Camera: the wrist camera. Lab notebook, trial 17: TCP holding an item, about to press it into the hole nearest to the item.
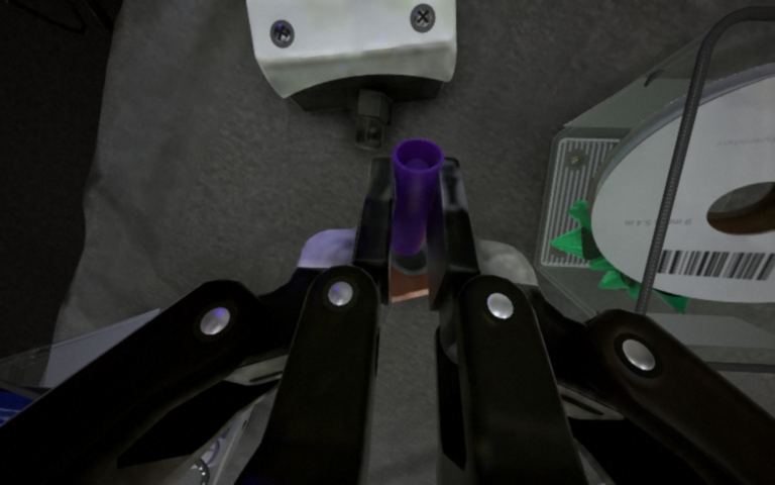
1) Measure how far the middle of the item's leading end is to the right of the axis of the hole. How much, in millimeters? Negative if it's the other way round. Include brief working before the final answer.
Leading end at [406, 241], hole at [412, 250]
Gap along the axis ≈ 4.3 mm
Pushed straight in, it lands at [405, 244]
Its miss has a component of 7.5 px to the left
Scale that way ≈ 2.27 px/mm
Offset = 7.5 / 2.27 = 3.3 mm
Final answer: -3.3
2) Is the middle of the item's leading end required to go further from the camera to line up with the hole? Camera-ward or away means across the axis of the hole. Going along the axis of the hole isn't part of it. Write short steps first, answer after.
Leading end at [406, 241], hole at [412, 250]
Gap along the axis ≈ 4.3 mm
Pushed straight in, it lands at [405, 244]
Its miss has a component of 4.2 px further from the camera
Scale that way ≈ 2.14 px/mm
Offset = 4.2 / 2.14 = 2.0 mm
Final answer: no
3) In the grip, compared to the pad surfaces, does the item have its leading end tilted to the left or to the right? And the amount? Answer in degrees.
right, 1 degree
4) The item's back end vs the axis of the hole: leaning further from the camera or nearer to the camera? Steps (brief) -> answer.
Leading end at [406, 241]
30 mm back along its center line: [413, 192]
If it were straight, that would be at [413, 208]
The difference has a component of 16.4 px further from the camera
At about 2.83 px/mm, that's 16.4 / 2.83 = 5.8 mm
Its back end leans asin(5.8 / 30) = 11° that way, so its leading end points nearer to the camera
Final answer: further
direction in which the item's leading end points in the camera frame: [0.00, 0.51, 0.86]
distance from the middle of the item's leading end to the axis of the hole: 3.8 mm
